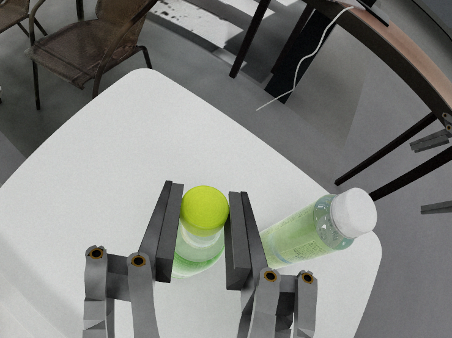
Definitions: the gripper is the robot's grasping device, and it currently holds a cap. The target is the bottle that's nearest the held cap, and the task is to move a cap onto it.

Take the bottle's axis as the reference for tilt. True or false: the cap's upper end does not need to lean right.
false

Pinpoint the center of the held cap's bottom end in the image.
[202, 214]

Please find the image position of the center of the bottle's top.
[205, 223]

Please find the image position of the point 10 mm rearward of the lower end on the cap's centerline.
[204, 207]

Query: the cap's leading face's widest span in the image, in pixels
47

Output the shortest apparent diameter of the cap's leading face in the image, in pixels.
43

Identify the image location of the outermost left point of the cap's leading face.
[179, 213]

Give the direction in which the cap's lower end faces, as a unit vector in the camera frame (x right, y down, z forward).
[-0.14, 0.45, 0.88]

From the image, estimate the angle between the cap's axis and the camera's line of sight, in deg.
24

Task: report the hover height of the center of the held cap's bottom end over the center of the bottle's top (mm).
21.1

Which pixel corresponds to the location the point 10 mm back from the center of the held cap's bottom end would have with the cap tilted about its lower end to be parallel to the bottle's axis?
[206, 209]

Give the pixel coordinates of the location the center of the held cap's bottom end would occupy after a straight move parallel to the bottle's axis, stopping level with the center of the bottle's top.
[196, 223]
